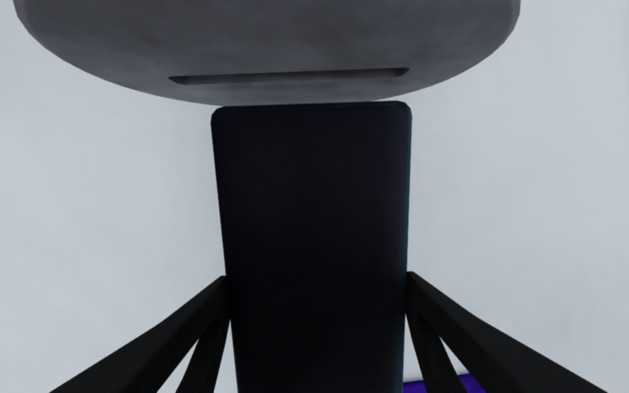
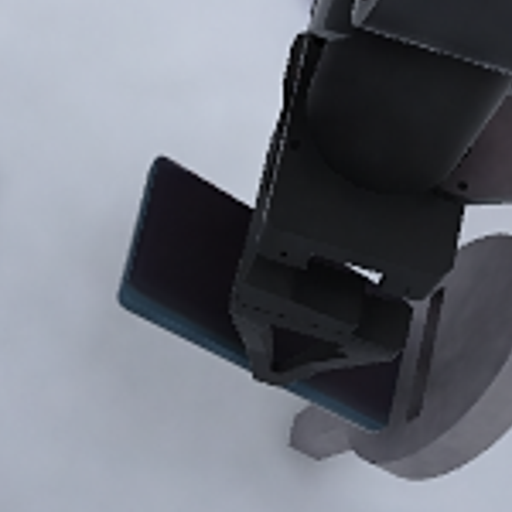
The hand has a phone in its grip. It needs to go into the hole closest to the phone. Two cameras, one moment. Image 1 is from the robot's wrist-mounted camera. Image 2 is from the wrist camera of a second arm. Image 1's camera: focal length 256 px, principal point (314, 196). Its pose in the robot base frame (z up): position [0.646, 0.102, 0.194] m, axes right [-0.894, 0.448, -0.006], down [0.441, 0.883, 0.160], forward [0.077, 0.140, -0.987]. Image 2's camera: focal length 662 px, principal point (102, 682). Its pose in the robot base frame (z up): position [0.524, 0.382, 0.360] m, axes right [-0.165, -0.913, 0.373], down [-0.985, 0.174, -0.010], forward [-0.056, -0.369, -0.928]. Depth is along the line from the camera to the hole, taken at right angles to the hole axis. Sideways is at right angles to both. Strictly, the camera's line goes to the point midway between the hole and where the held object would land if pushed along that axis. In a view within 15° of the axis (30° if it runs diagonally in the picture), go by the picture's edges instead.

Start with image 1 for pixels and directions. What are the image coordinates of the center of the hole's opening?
(289, 76)
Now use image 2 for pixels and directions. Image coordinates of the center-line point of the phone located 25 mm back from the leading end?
(359, 350)
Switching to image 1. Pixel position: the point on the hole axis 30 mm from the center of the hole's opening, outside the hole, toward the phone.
(293, 172)
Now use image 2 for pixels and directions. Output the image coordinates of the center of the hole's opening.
(425, 354)
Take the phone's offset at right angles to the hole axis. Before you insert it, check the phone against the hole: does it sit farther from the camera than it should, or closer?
Farther
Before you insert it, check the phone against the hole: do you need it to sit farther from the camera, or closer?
Closer
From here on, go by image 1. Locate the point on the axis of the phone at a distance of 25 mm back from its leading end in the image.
(313, 173)
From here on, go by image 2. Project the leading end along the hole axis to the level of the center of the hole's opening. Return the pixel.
(404, 375)
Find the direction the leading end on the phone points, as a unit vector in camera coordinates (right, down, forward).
[0.91, 0.25, 0.34]
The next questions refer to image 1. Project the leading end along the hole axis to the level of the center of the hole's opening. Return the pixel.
(310, 86)
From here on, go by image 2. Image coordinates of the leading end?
(396, 370)
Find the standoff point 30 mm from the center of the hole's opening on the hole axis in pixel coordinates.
(381, 328)
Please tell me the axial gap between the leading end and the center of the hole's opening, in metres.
0.0063
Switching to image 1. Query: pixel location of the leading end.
(310, 104)
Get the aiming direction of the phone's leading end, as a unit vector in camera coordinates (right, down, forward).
[-0.03, -0.98, -0.18]
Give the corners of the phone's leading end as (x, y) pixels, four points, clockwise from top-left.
(212, 105), (409, 99), (401, 103), (220, 109)
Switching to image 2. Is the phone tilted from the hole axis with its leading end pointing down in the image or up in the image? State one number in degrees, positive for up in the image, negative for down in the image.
0.6
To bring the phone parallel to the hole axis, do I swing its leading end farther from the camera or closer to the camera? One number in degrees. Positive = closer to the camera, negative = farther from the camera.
-0.9
